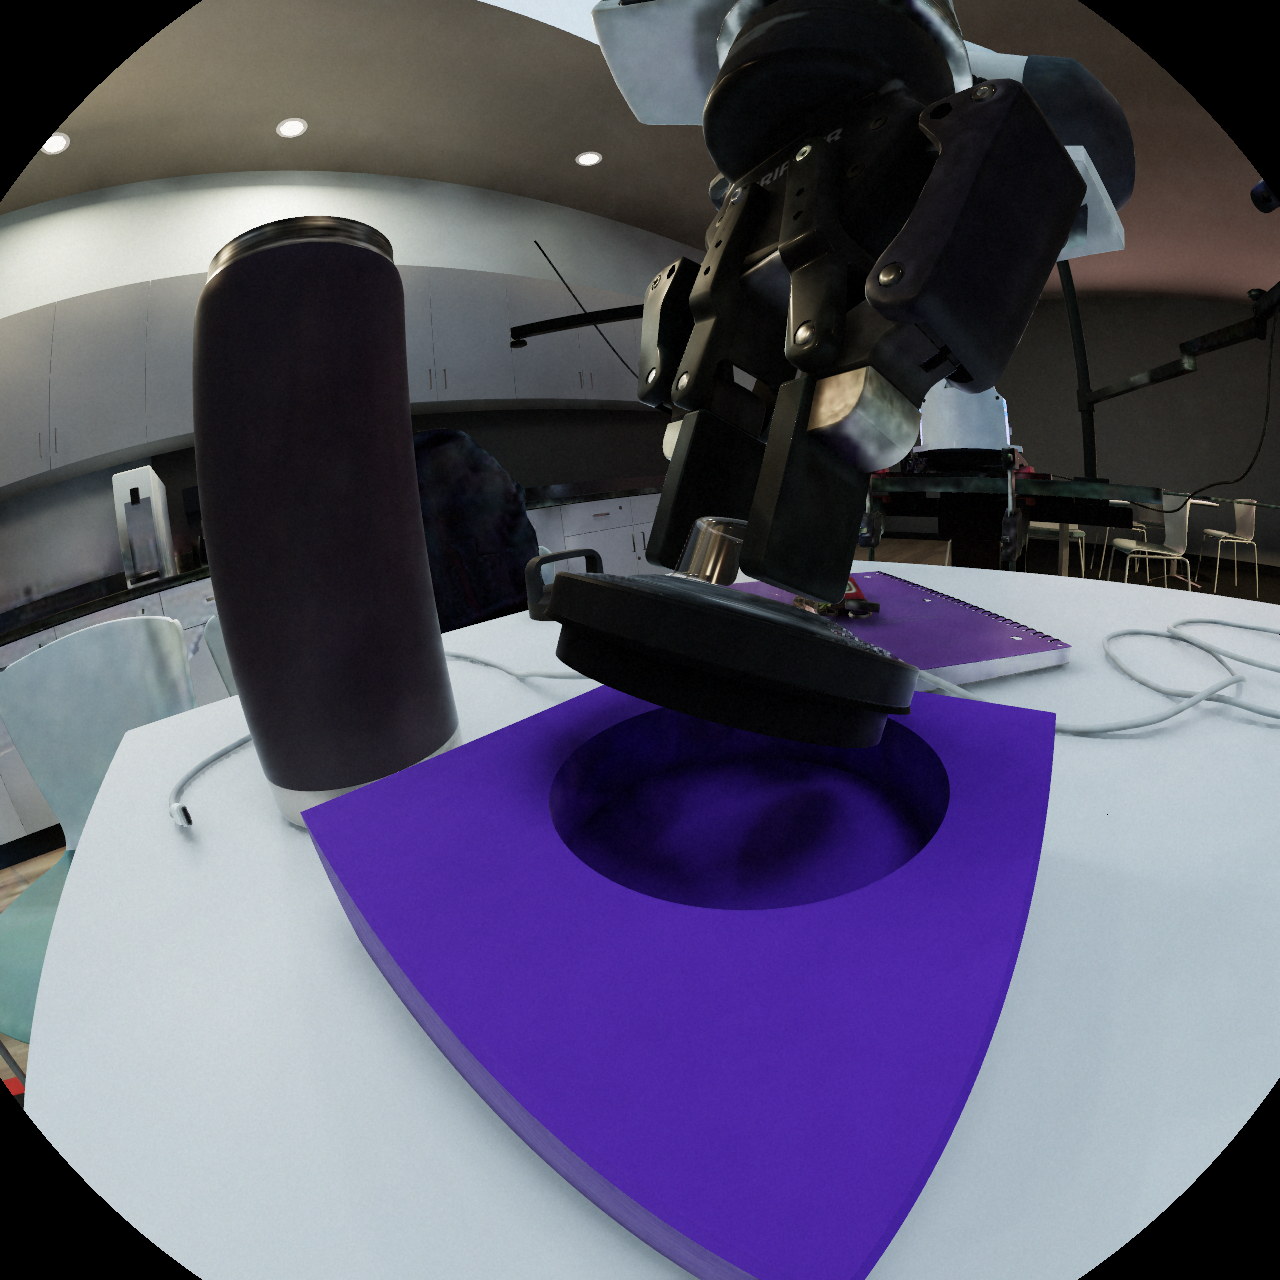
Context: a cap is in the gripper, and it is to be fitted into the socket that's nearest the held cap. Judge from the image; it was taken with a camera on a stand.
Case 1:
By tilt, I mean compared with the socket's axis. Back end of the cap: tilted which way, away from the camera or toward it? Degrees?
Away from the camera, 14°
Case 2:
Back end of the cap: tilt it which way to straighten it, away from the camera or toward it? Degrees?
Toward the camera, 14°
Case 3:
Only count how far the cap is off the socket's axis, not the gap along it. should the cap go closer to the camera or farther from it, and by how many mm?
closer to the camera, 8 mm
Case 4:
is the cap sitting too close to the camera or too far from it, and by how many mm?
too far from the camera, 8 mm
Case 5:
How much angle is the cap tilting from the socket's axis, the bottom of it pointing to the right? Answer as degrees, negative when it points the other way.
-18
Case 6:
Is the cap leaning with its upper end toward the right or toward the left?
Its upper end is leaning toward the right.
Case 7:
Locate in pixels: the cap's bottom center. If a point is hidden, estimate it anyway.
(719,691)
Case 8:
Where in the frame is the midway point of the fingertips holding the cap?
(735,584)
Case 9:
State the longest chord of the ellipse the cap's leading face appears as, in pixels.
335 px
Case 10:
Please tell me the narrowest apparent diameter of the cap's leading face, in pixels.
48 px
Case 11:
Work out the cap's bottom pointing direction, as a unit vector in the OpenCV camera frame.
[-0.25, 0.97, 0.08]
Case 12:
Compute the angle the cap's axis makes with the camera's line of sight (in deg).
82 degrees
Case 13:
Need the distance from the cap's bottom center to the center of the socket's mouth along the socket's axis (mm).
15 mm
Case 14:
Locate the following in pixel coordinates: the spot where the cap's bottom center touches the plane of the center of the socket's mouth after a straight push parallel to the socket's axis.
(722,752)
